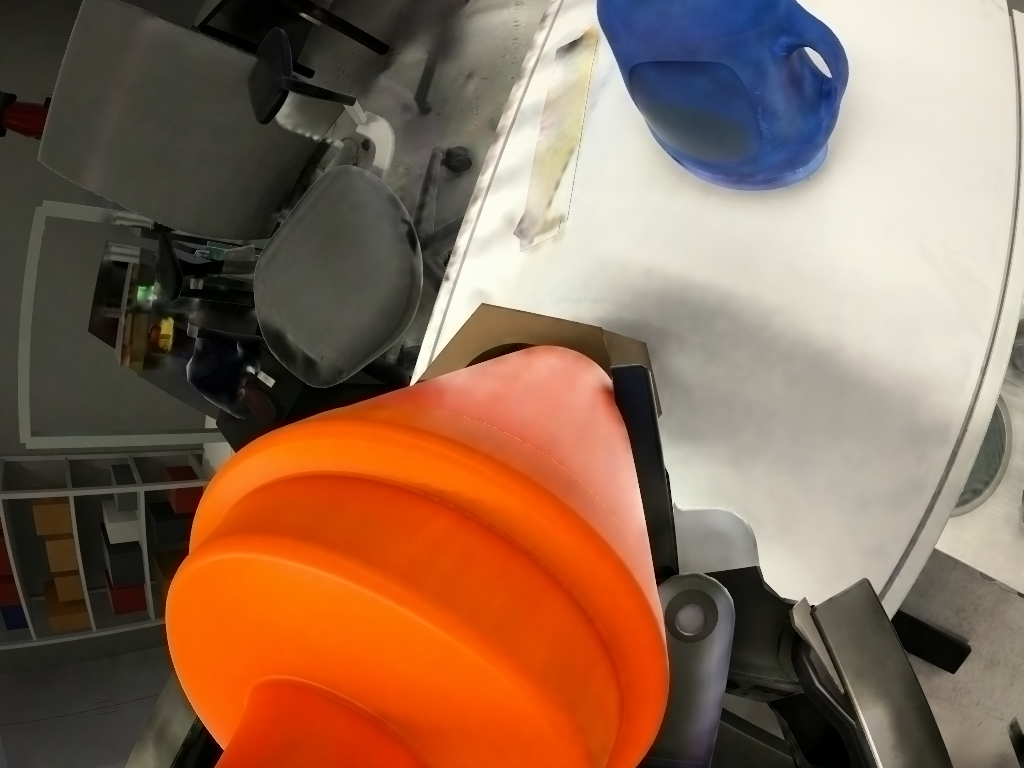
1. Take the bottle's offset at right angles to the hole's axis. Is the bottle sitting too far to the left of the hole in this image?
No
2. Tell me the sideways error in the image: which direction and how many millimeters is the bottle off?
Right, 8.0 mm
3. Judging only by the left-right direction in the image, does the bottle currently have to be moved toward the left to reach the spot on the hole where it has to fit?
Yes
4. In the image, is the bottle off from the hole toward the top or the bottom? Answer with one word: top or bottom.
top
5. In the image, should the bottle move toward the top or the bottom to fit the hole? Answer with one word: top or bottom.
bottom
